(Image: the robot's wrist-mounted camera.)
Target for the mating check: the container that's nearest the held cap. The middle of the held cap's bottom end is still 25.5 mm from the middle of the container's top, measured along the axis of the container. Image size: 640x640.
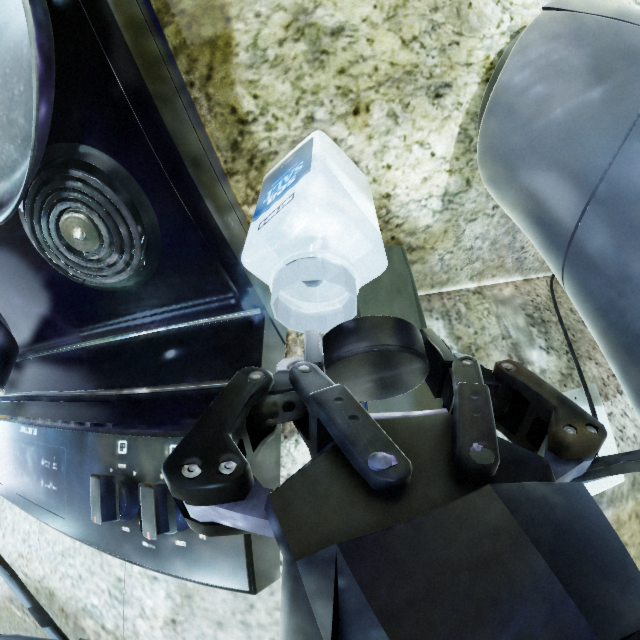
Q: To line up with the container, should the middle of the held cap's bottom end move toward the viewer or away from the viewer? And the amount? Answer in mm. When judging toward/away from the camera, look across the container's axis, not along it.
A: toward, 4 mm
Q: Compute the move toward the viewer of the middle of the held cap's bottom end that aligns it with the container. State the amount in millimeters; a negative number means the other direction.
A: 4
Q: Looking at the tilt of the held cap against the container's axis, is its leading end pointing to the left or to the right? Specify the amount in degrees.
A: 0°
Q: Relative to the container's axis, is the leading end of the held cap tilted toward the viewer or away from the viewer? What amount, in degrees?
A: 0°
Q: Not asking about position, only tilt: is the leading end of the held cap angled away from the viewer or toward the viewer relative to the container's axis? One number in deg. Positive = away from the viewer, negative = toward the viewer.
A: 0
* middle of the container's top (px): (314, 309)
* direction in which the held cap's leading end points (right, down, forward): [-0.01, -0.79, 0.61]
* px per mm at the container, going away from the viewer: 1.2
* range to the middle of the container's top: 17.7 cm
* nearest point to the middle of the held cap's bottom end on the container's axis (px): (314, 347)
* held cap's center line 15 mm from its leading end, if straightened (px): (373, 372)
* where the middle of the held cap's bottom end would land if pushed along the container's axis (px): (366, 310)
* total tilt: 0°
